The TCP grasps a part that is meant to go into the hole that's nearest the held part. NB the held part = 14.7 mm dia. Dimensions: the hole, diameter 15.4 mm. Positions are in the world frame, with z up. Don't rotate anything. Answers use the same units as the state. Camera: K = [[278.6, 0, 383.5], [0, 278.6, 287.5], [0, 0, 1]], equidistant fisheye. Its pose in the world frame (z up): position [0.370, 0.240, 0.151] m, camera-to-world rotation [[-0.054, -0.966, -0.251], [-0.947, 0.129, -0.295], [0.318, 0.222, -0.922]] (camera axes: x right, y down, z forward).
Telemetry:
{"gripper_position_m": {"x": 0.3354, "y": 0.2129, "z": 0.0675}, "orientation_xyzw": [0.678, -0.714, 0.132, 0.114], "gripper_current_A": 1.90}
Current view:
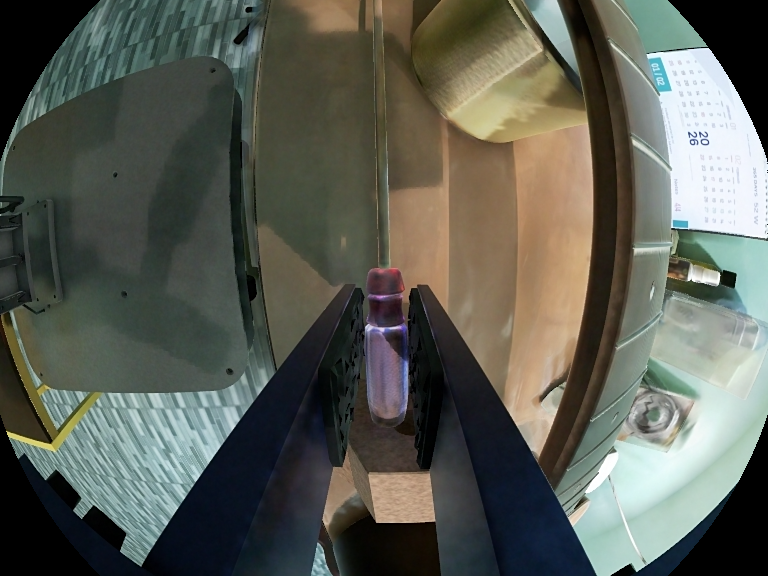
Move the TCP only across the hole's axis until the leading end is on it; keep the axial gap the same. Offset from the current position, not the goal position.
{"x": 0.0000, "y": -0.0088, "z": 0.0025}
